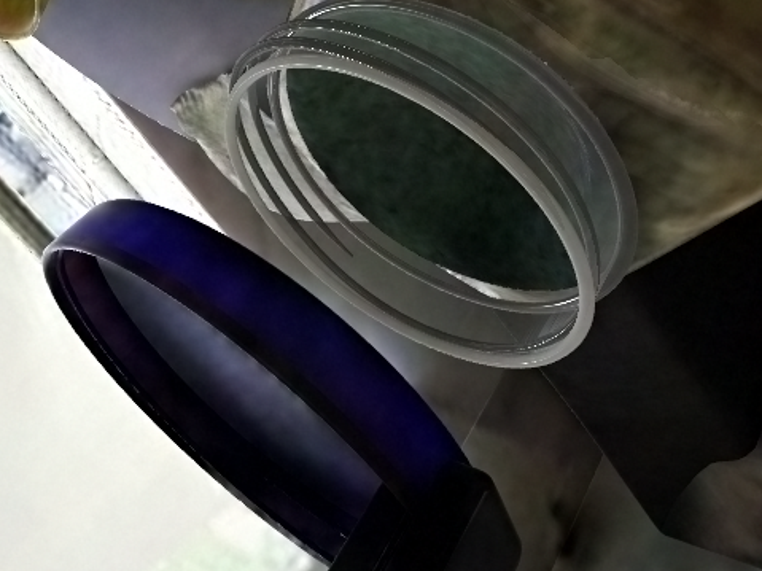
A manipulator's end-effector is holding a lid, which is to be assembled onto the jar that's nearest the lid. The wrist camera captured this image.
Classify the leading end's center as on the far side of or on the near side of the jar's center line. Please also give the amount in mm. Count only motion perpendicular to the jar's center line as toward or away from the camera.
18.7 mm to the far side
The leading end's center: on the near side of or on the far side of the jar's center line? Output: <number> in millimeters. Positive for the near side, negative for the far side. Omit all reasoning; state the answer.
-18.7
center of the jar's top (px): [384, 228]
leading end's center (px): [270, 380]
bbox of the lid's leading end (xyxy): [91, 194, 497, 551]
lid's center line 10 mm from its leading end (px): [238, 421]
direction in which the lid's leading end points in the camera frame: [0.60, -0.63, 0.50]
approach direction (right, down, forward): [0.59, -0.64, 0.50]
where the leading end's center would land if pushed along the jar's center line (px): [359, 261]
